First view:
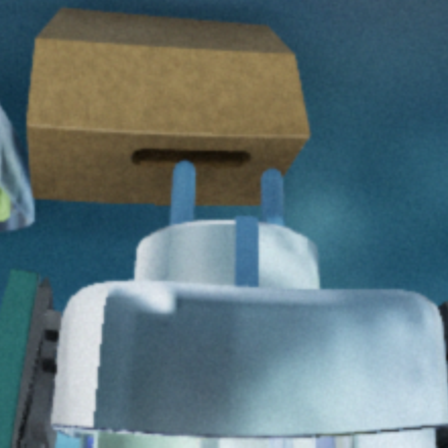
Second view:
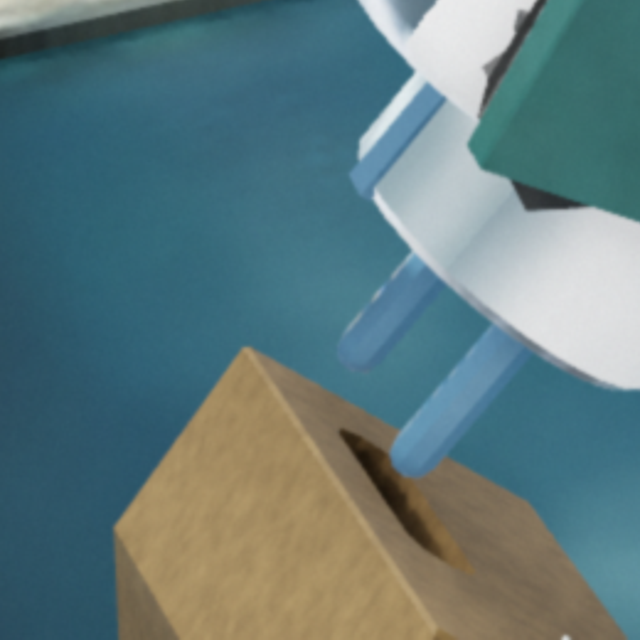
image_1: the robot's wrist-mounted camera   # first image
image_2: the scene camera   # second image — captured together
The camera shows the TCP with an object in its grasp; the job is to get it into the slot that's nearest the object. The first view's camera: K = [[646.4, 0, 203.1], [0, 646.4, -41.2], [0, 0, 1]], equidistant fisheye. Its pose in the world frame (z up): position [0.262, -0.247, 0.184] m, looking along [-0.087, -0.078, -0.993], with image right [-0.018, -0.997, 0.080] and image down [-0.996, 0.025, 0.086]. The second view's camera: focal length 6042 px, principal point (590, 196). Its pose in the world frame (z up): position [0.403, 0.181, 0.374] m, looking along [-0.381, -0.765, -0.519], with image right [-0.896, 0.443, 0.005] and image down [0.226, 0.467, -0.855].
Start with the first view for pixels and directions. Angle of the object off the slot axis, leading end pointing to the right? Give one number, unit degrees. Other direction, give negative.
6
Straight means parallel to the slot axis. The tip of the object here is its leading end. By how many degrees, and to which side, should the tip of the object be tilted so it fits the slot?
6° to the left
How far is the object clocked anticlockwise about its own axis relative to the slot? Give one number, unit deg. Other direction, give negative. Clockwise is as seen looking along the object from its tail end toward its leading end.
2
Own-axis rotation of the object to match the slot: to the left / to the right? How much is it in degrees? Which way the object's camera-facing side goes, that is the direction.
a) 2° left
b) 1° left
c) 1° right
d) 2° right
d
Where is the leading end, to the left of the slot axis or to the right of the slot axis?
right
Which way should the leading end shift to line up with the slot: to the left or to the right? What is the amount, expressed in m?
left, 0.0079 m
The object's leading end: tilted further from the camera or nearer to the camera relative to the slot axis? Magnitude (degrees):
0°
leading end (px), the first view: (228, 166)
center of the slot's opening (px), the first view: (191, 159)
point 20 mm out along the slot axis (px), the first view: (198, 242)
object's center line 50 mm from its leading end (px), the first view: (224, 399)
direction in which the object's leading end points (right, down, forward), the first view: [0.03, -0.71, 0.70]
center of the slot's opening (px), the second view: (405, 500)
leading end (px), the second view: (373, 416)
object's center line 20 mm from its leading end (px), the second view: (504, 262)
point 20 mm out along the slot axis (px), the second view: (527, 333)
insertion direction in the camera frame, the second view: [-0.58, 0.80, 0.15]
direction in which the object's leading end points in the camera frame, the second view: [-0.63, 0.74, 0.22]
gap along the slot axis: 0.0039 m
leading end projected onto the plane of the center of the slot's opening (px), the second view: (350, 449)
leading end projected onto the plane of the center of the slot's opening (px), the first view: (227, 151)
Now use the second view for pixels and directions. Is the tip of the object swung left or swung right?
It's swung left.
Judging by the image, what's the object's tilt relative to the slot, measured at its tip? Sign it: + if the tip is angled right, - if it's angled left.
-4°
